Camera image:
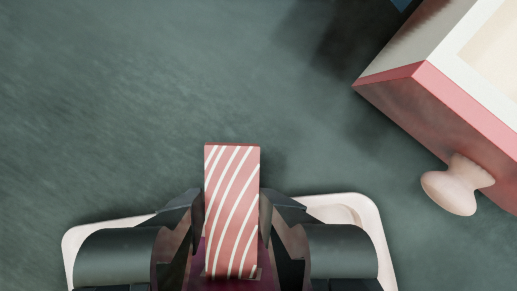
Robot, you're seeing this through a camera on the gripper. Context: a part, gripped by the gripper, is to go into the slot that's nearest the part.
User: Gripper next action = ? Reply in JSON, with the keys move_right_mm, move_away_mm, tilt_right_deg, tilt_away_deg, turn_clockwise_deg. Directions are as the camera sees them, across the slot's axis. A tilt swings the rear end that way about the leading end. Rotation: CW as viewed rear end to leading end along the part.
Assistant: {"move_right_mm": 0.3, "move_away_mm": 2.5, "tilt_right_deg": -1, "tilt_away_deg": 1, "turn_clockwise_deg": 13}

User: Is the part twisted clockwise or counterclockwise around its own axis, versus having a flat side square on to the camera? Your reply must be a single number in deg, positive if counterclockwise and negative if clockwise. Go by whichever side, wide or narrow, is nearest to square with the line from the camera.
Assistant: 1.7

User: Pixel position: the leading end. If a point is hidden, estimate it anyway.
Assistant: [231, 274]

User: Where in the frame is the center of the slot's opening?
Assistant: [231, 272]

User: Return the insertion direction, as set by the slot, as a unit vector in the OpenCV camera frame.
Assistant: [0.00, 0.99, 0.17]

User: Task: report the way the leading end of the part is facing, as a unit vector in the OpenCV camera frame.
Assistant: [-0.03, 0.98, 0.18]

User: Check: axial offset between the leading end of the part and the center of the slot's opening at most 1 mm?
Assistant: yes

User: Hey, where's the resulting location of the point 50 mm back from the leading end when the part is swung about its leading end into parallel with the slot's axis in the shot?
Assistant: [230, 186]
